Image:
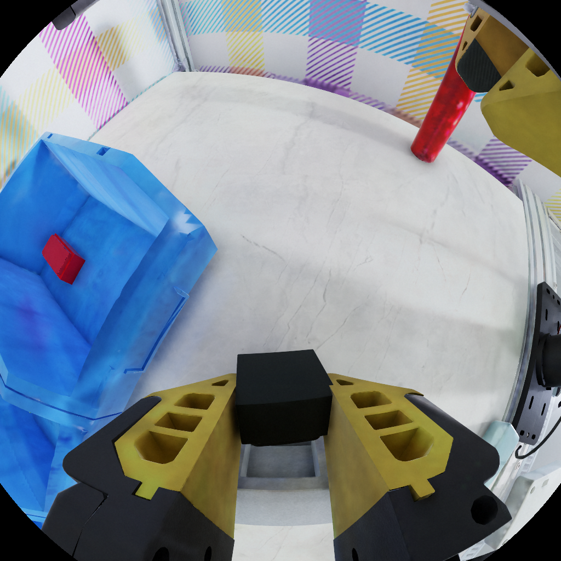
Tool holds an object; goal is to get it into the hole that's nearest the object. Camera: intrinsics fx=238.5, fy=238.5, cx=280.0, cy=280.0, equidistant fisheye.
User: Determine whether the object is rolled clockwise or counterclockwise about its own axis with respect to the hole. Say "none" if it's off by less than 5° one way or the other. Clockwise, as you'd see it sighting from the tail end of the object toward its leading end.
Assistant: Counterclockwise
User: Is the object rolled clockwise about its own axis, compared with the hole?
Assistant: No
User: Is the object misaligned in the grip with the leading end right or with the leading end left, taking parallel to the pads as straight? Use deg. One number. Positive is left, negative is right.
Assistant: 0
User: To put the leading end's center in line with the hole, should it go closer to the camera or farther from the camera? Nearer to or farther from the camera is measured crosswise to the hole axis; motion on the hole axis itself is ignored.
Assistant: Farther
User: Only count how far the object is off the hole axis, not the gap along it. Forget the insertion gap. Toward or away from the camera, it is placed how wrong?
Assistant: Too much toward the camera
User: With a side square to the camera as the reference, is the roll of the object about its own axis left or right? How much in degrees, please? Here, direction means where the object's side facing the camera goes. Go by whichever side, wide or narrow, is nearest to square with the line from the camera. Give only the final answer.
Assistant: 8° right
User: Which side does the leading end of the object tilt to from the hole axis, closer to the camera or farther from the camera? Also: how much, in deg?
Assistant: 4° farther
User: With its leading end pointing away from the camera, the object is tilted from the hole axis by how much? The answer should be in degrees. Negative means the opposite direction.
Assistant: 4
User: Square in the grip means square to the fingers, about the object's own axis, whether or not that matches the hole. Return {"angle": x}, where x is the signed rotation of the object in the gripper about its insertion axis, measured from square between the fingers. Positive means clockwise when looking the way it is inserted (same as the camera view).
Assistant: {"angle": -8}
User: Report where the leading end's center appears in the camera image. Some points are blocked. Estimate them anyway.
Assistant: x=281, y=420
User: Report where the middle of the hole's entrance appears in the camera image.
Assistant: x=280, y=450
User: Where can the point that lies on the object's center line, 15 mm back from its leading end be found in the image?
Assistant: x=281, y=393
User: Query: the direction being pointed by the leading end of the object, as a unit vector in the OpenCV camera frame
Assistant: [0.01, 0.98, 0.20]
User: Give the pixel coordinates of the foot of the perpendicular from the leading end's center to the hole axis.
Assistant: x=279, y=417
